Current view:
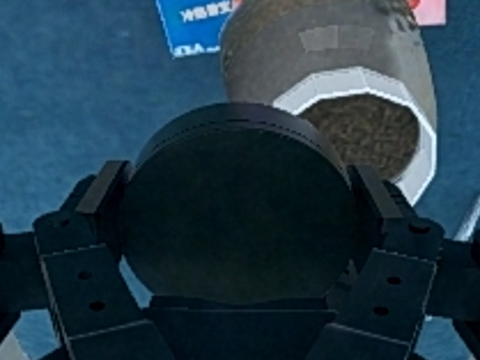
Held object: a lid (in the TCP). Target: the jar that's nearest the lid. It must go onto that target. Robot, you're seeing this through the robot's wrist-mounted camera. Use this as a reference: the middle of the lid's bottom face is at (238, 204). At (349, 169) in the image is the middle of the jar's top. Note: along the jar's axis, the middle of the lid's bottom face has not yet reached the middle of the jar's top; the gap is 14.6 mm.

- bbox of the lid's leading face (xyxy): [128, 101, 349, 286]
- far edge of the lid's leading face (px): (254, 286)
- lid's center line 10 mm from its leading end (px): (238, 224)
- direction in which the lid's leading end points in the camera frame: [0.03, -0.40, 0.92]
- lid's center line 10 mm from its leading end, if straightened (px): (237, 228)
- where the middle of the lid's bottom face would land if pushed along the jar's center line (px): (239, 174)

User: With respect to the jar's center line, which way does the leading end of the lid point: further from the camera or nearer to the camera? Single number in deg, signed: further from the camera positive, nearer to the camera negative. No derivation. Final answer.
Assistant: +8

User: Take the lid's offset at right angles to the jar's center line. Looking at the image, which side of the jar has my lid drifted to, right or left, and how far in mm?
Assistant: Left, 34.8 mm

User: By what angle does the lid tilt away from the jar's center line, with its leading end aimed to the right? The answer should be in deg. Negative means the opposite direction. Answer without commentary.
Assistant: -2
